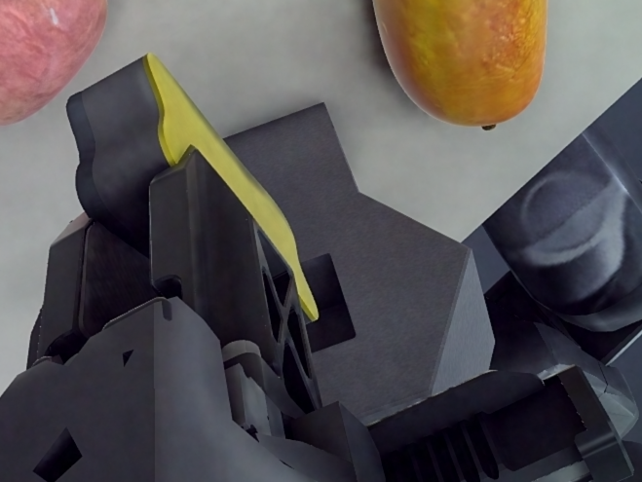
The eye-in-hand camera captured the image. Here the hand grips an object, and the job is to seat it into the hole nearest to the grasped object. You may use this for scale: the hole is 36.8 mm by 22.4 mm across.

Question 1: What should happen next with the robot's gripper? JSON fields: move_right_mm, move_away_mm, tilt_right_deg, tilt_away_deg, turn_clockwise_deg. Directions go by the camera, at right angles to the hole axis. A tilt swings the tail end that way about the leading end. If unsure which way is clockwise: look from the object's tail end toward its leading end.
{"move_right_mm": 6.8, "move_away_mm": 18.4, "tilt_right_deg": 11, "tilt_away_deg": 11, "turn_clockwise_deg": 1}
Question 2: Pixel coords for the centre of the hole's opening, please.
x=305, y=304
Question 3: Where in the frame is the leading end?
x=270, y=288
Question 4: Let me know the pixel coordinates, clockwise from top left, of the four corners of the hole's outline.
x=262, y=275, x=331, y=251, x=357, y=338, x=279, y=364
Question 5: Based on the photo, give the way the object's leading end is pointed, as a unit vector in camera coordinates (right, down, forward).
[0.40, 0.53, 0.75]
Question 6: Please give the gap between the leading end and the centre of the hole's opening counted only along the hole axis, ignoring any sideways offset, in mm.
28 mm
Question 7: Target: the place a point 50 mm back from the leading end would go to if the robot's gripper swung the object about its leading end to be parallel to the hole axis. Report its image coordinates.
x=194, y=130
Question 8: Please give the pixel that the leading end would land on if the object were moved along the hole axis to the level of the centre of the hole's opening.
x=303, y=358
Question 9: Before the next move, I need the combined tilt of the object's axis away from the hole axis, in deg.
15°
